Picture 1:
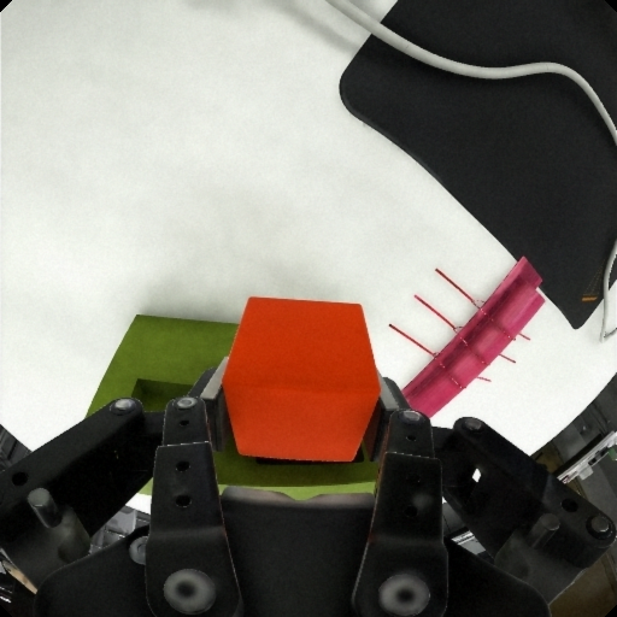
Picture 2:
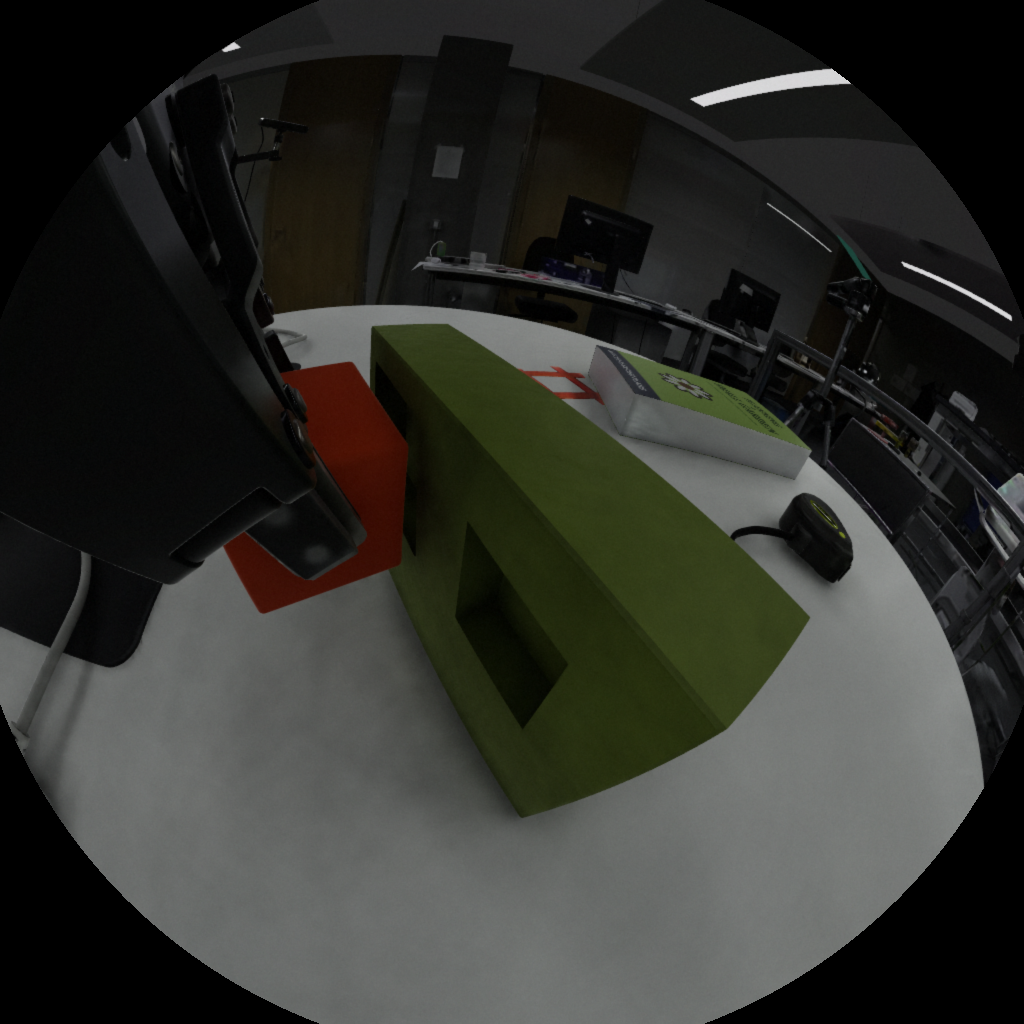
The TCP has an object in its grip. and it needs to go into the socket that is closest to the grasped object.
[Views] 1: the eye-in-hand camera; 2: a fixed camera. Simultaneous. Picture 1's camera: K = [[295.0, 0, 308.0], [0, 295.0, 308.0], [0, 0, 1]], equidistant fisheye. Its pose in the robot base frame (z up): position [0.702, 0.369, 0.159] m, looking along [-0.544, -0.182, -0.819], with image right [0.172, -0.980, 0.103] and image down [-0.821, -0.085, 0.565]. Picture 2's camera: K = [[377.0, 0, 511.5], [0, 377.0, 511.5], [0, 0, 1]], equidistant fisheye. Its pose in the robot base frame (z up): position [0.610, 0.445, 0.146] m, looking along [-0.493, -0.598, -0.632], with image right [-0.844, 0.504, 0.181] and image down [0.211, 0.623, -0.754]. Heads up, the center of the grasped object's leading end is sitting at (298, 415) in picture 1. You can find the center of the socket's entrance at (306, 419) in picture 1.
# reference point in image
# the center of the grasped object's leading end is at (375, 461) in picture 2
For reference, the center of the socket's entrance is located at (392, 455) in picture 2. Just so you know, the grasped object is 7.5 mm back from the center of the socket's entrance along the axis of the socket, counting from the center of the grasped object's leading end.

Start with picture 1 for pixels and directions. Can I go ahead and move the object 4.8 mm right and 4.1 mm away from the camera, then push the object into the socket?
Not yet. Swing the object's rear end 6° right, pivoting on its leading end. Twist it 7° counterclockwise, as seen from its rear end. Then make that move, and slide it straight in.
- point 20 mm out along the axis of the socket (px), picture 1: (314, 395)
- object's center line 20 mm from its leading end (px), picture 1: (300, 388)
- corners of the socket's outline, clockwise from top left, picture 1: (256, 380), (345, 383), (365, 462), (255, 464)
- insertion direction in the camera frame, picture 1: [-0.17, 0.82, 0.54]
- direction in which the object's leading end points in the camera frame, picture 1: [-0.07, 0.83, 0.56]
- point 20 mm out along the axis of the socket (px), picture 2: (335, 465)
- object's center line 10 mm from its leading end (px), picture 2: (345, 469)
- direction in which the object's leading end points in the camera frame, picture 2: [0.79, -0.28, 0.55]
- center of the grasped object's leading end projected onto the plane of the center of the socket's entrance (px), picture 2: (397, 457)
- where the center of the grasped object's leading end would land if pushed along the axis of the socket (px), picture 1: (295, 423)
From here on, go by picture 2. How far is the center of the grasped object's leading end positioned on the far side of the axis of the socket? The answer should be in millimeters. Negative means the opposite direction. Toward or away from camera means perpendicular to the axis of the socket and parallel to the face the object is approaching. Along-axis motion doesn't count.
-6.2
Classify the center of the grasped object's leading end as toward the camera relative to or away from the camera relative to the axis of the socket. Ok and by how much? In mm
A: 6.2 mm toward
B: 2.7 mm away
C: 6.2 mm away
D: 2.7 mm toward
A
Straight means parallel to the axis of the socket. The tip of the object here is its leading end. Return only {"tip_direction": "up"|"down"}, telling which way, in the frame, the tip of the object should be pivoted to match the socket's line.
{"tip_direction": "down"}
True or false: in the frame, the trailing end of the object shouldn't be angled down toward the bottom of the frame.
True
